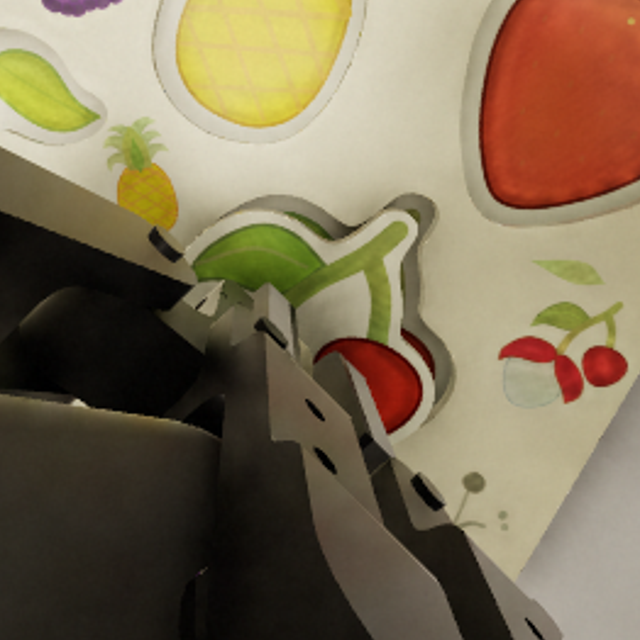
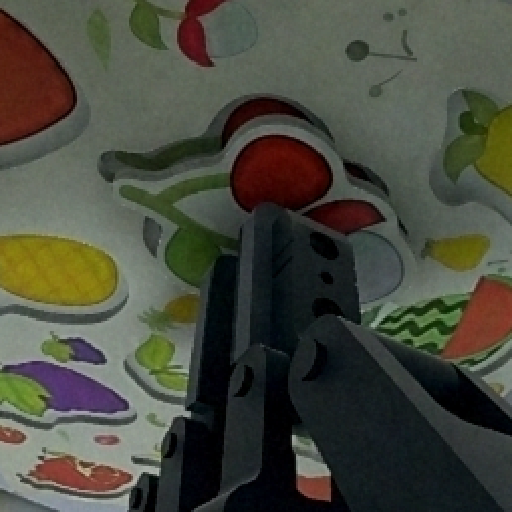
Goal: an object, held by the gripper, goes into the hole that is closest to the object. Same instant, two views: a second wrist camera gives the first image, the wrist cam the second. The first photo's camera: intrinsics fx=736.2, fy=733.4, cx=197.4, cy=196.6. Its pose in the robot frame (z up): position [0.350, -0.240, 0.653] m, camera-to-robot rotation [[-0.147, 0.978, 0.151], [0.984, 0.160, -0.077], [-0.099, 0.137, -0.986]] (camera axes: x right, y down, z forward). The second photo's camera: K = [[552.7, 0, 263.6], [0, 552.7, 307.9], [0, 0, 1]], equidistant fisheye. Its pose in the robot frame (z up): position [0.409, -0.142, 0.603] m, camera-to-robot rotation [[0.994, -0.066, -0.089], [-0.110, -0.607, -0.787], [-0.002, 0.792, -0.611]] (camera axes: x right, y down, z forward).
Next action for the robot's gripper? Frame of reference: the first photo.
Move the object 3.9 mm to the right and 1.5 mm nearer to the camera. Then guide it straight in.
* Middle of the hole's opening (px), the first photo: x=281, y=341
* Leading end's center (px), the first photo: x=262, y=350
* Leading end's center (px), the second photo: x=274, y=235
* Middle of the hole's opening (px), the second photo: x=263, y=221
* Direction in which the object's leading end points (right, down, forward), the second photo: [-0.01, -0.80, 0.60]
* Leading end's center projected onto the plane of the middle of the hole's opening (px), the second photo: x=274, y=231
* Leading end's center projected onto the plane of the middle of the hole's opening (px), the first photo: x=262, y=347
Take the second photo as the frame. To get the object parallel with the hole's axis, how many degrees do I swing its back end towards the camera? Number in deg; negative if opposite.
0.9
